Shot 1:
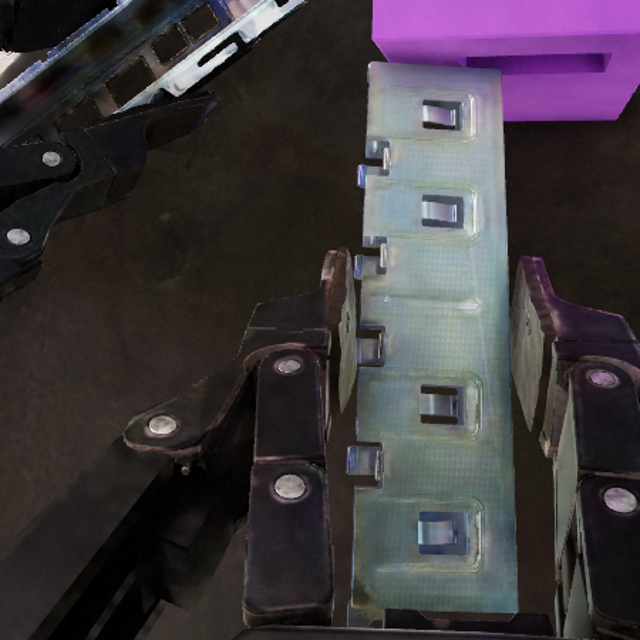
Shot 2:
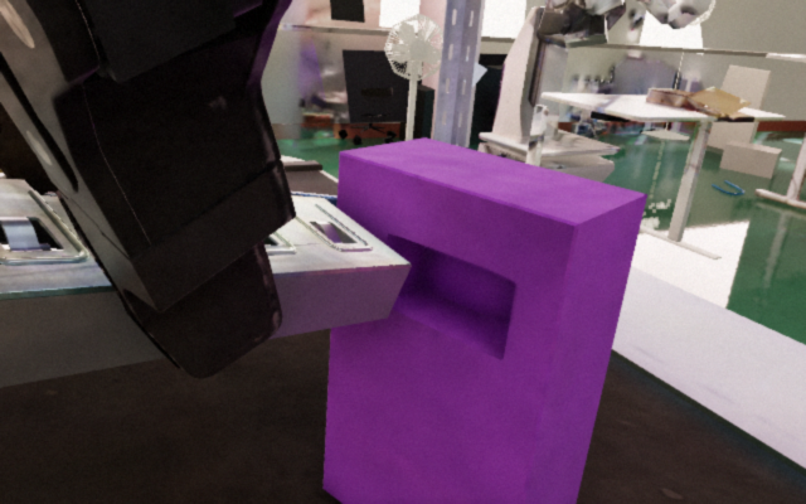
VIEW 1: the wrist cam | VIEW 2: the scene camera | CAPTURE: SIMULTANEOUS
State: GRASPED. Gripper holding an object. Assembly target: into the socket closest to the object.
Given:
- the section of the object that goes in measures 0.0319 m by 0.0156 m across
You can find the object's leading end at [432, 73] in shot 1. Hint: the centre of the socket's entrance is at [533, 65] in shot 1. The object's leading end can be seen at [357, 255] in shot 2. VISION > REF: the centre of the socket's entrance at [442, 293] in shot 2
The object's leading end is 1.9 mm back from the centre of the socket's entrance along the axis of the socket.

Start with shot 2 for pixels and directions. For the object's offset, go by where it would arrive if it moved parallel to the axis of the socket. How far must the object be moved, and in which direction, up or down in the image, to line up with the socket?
15.0 mm down
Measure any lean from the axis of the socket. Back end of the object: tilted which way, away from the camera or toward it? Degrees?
Toward the camera, 8°
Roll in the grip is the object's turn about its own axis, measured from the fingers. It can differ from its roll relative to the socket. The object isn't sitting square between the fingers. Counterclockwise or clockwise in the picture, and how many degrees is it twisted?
Clockwise, 4°
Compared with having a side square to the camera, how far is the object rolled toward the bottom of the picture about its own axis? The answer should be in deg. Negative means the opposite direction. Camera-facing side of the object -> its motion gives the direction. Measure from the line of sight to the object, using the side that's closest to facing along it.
34
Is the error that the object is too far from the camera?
Yes
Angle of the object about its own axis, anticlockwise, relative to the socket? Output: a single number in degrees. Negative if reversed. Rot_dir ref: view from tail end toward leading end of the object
-14
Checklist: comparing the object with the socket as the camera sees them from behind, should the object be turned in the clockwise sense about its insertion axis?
No
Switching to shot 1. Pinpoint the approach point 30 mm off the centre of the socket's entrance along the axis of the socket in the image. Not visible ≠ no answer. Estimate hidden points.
[533, 188]
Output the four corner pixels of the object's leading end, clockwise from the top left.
[368, 55], [502, 64], [490, 90], [366, 82]
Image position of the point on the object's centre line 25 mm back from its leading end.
[429, 170]
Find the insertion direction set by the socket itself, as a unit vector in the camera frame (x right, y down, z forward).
[0.02, -0.99, 0.11]
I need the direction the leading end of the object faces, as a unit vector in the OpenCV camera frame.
[0.04, -0.95, 0.32]
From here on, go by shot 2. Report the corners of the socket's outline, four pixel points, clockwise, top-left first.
[386, 230], [516, 280], [503, 361], [380, 303]
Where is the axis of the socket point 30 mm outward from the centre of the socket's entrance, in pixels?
[344, 337]
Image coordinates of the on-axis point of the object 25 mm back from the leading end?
[278, 260]
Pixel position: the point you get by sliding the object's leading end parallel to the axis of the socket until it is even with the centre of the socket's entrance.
[362, 254]
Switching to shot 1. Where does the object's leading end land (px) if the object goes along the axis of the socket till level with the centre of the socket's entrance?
[432, 66]
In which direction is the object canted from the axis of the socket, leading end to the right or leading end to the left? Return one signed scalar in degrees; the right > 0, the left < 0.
0
